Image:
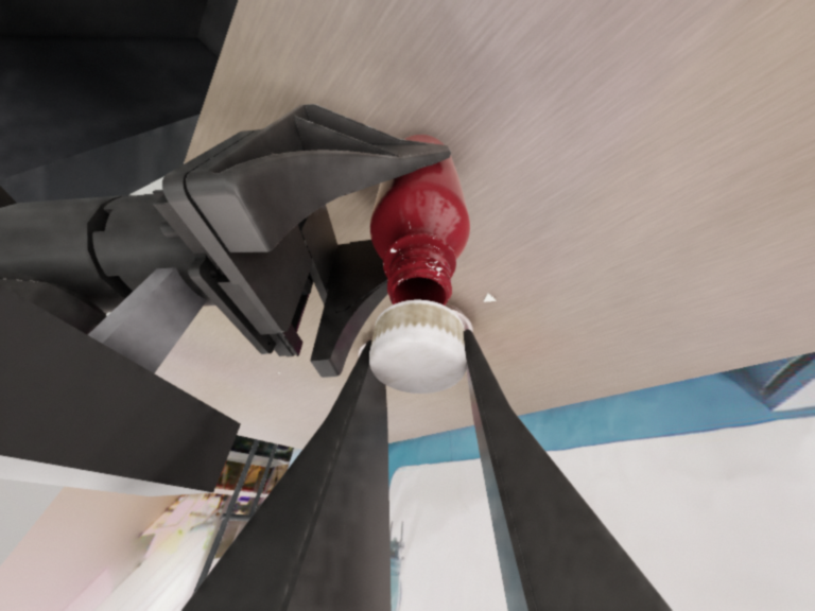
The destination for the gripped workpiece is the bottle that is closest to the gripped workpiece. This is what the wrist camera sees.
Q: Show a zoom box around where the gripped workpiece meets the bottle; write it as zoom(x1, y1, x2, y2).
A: zoom(300, 200, 490, 390)
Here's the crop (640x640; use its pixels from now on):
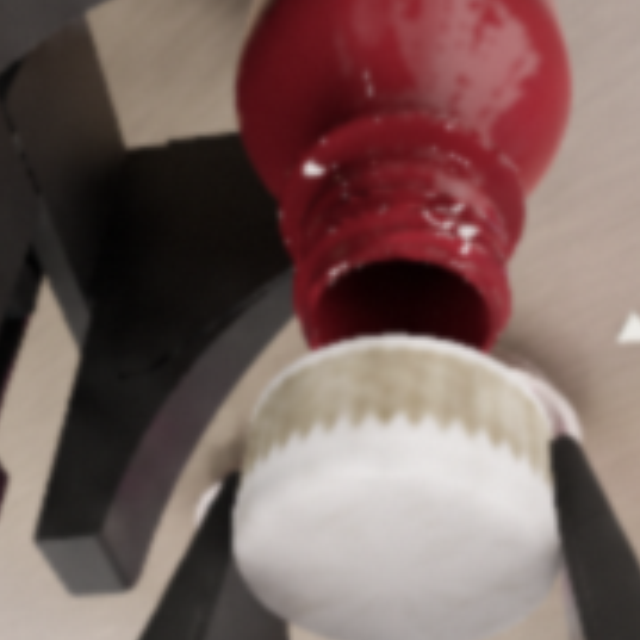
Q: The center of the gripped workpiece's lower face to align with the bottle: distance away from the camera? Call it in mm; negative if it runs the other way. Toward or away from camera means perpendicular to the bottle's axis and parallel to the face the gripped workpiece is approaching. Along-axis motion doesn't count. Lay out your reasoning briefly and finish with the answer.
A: Leading end at [399, 445], bottle at [400, 327]
Gap along the axis ≈ 19.5 mm
Pushed straight on, it lands at [400, 310]
Its miss has a component of 16.6 px closer to the camera
Scale that way ≈ 5.94 px/mm
Offset = 16.6 / 5.94 = 2.8 mm
Answer: 2.8
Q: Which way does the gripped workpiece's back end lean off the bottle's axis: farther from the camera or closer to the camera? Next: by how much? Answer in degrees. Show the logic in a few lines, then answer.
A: If it were straight, the gripped workpiece would be seen about 54° from end-on
It's seen about 49° from end-on
Its back end leans 54 - 49 = 5° closer to the camera, so its leading end points farther from the camera
Answer: Closer, 5°
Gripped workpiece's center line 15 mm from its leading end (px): [394, 573]
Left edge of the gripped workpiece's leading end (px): [252, 440]
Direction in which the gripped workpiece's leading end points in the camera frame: [0.07, -0.67, 0.74]
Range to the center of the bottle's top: 9.9 cm
